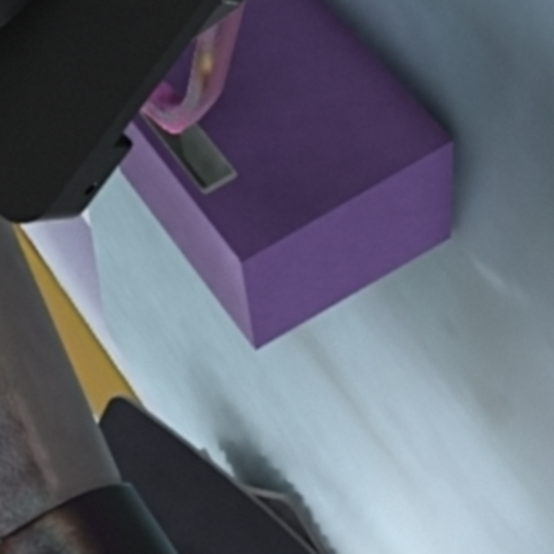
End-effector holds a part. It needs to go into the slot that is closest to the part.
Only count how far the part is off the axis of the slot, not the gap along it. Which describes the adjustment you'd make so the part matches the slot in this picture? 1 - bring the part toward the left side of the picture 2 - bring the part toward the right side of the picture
2

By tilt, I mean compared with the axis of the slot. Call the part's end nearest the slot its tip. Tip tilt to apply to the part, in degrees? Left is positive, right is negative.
-16°

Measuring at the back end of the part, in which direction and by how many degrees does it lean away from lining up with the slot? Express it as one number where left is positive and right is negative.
-16°

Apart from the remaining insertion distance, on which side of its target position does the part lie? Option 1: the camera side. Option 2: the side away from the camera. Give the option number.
1

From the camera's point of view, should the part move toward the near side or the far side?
Toward the far side.

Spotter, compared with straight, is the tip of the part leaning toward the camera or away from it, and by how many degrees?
Toward the camera, 5°

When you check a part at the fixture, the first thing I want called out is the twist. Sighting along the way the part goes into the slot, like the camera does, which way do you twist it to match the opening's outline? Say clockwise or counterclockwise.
clockwise

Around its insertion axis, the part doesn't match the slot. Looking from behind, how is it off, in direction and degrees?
Counter-clockwise by 13°
